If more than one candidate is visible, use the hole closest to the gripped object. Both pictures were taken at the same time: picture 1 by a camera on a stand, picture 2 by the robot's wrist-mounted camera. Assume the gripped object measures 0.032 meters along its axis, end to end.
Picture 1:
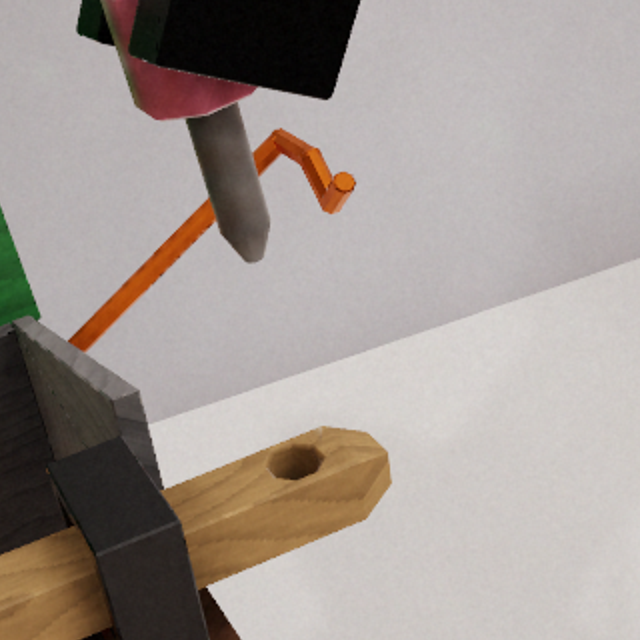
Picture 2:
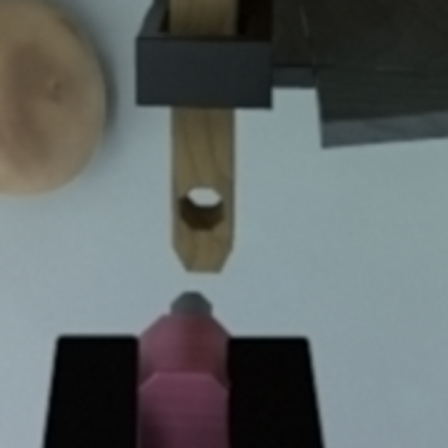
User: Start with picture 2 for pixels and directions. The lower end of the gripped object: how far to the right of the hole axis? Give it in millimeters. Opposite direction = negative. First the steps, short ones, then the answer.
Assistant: Leading end at (192, 298), hole at (202, 209)
Gap along the axis ≈ 26.9 mm
Pushed straight in, it lands at (206, 208)
Its miss has a component of 3.7 px to the right
Scale that way ≈ 6.95 px/mm
Offset = 3.7 / 6.95 = 0.5 mm
Answer: 0.5
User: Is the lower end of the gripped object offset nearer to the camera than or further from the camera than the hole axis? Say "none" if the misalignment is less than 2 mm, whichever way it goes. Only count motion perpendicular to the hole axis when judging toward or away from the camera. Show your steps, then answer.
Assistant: Picture 2: leading end at (192, 298), hole at (202, 209)
Picture 1: leading end at (255, 259), hole at (294, 461)
Let g be the gap along the axis, d the offset away from picture 2's camera, and s the offset to the right in picture 2
s ≈ 0.5 mm
In picture 2 it looks 10.7 mm out along the axis: 0.41 g + 0.91 d = 10.7
In picture 1 it looks 21.6 mm out along the axis: 0.79 g + 0.14 d + 0.59 s = 21.6
Solving: g = 27.0 mm, d = -0.4 mm
Answer: none
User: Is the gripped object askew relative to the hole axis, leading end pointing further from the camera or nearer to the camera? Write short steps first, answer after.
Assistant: If it were straight, the gripped object would be seen about 28° from end-on
It's seen about 23° from end-on
Its tail end leans 28 - 23 = 5° nearer to the camera, so its leading end points further from the camera
Answer: further
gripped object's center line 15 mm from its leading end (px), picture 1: (217, 130)
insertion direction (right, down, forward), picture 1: [0.23, 0.82, 0.52]
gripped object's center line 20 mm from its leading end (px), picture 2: (186, 375)
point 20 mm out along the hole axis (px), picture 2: (192, 273)
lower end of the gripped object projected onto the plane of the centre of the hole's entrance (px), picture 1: (290, 459)
